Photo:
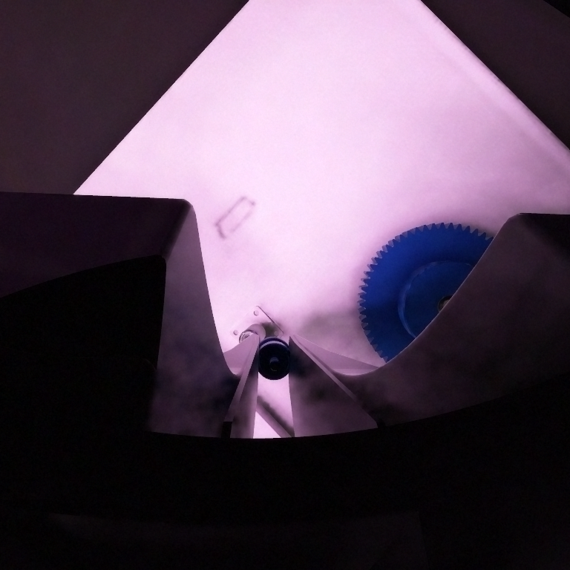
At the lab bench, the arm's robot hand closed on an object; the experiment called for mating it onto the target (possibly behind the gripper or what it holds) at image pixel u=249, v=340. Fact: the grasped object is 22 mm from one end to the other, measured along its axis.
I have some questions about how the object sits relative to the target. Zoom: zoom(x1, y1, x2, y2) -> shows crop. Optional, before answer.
zoom(220, 270, 350, 400)
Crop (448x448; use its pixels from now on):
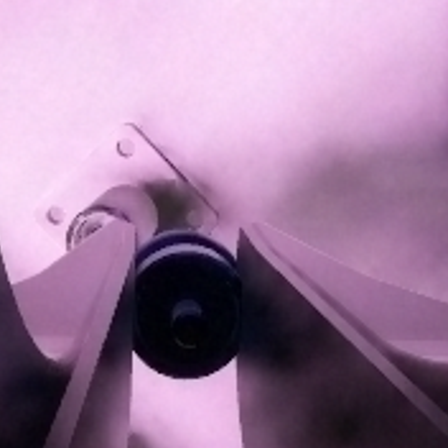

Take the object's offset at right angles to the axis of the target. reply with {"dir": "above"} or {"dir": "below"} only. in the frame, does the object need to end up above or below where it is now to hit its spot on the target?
{"dir": "above"}

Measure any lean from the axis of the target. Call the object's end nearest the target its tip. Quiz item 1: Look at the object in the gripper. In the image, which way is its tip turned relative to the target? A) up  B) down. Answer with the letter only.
B

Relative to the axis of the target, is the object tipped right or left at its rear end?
Right
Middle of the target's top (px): (100, 243)
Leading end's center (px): (181, 291)
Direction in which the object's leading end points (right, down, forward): [-0.07, 0.02, 1.00]
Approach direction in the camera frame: [0.10, -0.06, 0.99]
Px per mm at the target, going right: 8.7
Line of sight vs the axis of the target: 16°
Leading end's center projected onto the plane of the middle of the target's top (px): (186, 282)
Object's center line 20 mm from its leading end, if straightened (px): (153, 344)
